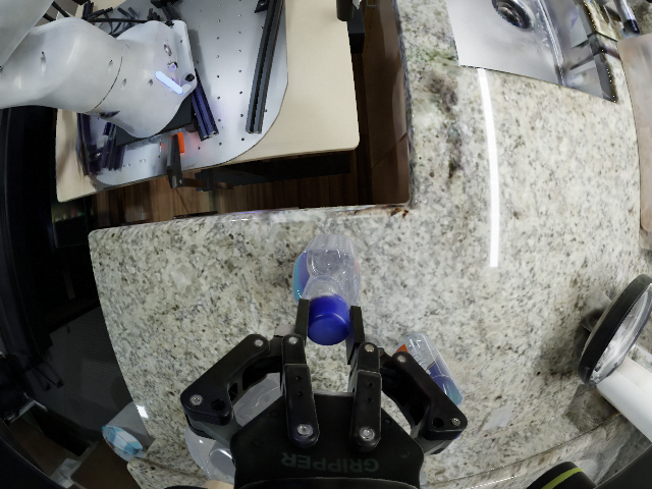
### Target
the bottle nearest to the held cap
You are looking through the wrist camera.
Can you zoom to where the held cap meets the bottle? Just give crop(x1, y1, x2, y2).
crop(270, 260, 380, 370)
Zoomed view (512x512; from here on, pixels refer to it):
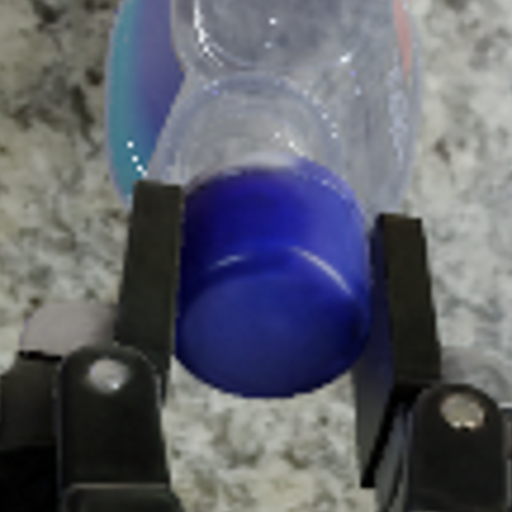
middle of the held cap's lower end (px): (267, 233)
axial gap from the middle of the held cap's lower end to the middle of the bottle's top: 12.7 mm
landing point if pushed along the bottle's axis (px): (271, 204)
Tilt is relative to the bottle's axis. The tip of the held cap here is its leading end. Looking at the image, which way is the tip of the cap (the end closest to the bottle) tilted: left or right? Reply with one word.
left
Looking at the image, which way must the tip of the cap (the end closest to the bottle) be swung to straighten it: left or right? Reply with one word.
right
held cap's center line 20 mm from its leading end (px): (267, 319)
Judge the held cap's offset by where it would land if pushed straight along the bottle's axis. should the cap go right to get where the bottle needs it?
no
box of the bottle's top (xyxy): [166, 126, 321, 271]
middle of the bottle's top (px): (243, 200)
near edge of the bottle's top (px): (255, 126)
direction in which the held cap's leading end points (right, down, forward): [0.00, -0.42, 0.91]
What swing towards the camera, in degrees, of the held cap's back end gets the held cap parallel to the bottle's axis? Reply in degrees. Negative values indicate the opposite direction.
15
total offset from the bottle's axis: 4.5 mm
